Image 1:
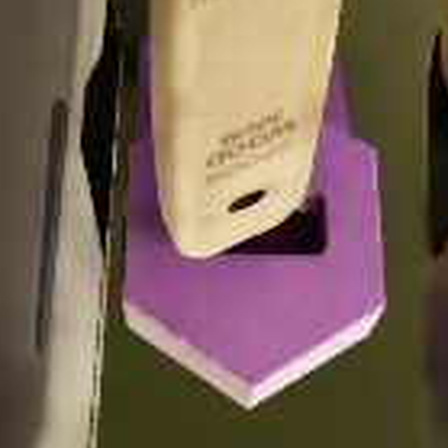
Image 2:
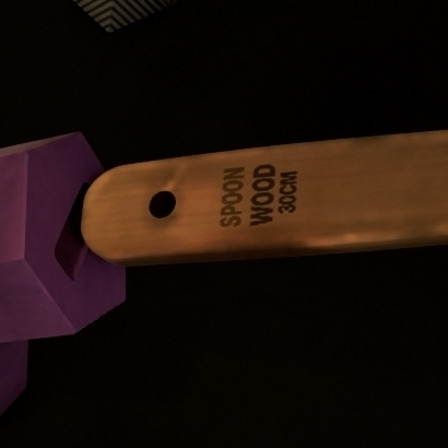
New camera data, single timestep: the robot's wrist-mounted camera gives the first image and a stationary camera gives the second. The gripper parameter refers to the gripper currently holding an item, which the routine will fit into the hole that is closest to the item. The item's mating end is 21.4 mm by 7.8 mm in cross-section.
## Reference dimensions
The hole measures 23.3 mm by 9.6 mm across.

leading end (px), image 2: [87, 219]
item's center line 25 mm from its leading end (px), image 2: [192, 208]
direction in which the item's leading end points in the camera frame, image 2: [-0.89, 0.05, 0.45]
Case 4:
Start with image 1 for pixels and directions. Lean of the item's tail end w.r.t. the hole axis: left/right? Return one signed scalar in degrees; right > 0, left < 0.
1
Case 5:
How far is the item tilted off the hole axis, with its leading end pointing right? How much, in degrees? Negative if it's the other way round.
-1
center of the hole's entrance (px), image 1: [251, 221]
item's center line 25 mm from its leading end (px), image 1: [237, 165]
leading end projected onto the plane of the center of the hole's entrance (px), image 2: [82, 220]
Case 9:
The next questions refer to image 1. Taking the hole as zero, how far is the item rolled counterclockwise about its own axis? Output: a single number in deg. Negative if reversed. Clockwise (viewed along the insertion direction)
25
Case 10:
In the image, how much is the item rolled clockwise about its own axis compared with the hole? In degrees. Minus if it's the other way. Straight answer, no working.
-25
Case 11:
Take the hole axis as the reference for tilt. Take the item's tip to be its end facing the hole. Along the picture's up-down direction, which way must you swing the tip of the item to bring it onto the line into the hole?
Upward
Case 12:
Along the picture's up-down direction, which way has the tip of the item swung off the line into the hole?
Downward
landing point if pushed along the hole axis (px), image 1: [232, 222]
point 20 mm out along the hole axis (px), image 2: [159, 216]
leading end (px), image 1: [232, 220]
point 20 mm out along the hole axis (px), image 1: [256, 188]
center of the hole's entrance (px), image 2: [79, 230]
